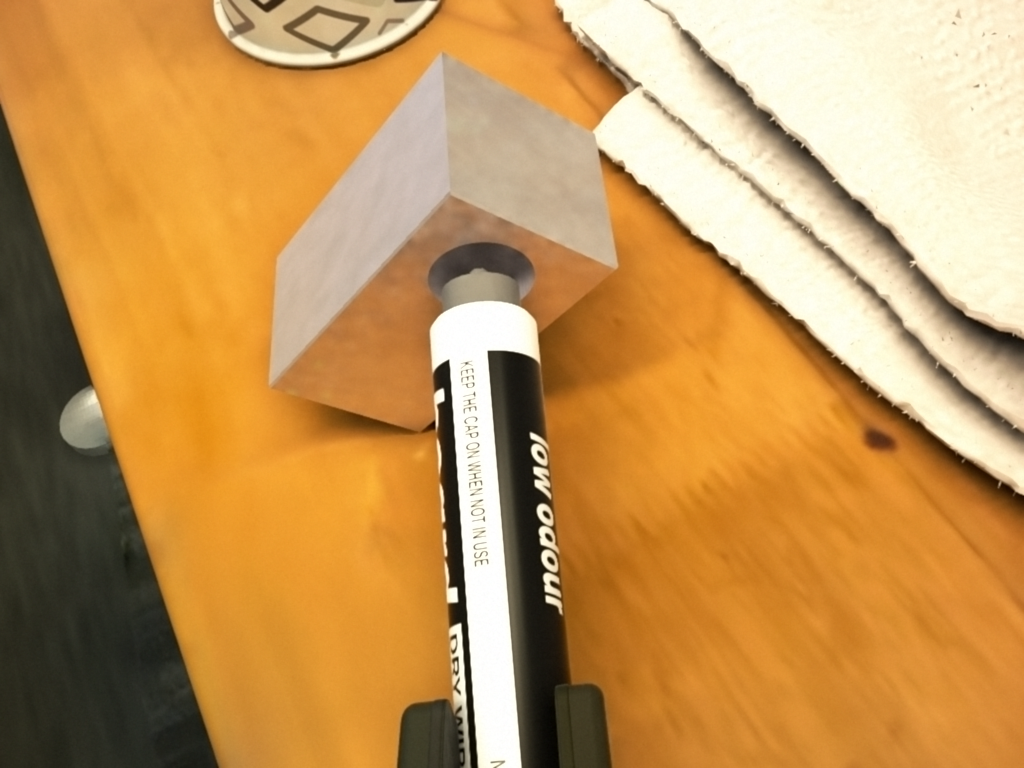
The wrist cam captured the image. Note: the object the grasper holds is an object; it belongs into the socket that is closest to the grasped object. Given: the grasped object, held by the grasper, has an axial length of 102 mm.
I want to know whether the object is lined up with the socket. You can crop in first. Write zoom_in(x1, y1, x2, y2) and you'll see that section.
zoom_in(300, 120, 830, 650)
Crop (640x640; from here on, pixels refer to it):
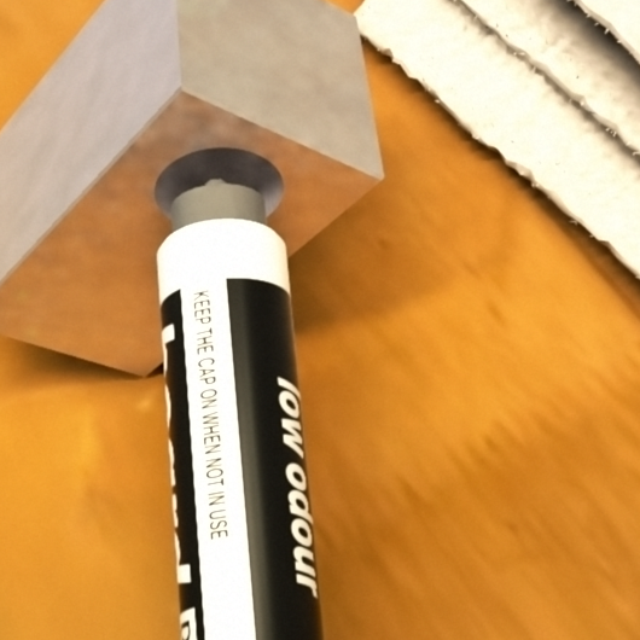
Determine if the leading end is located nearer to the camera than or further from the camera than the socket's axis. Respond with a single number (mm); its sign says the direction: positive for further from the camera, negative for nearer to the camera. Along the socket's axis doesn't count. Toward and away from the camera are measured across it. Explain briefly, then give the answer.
Leading end at x=215, y=180, socket at x=219, y=191
Gap along the axis ≈ 0.4 mm
Pushed straight in, it lands at x=215, y=178
Its miss has a component of 13.8 px nearer to the camera
Scale that way ≈ 4.42 px/mm
Offset = 13.8 / 4.42 = 3.1 mm
Answer: -3.1
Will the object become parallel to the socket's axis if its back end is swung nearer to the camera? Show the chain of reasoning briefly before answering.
If it were straight, the object would be seen about 50° from end-on
It's seen about 61° from end-on
Its back end leans 61 - 50 = 11° further from the camera, so its leading end points nearer to the camera
Answer: Yes
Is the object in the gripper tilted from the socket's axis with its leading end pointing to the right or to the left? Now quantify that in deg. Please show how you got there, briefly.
Leading end at x=215, y=180
50 mm back along its center line: x=244, y=524
If it were straight, that would be at x=240, y=500
The difference has a component of 2.2 px to the right
At about 8.05 px/mm, that's 2.2 / 8.05 = 0.3 mm
Its back end leans asin(0.3 / 50) = 0° that way
Answer: 0°
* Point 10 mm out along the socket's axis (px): x=223, y=247
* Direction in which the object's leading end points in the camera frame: [-0.08, -0.92, 0.38]
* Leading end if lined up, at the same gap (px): x=219, y=193
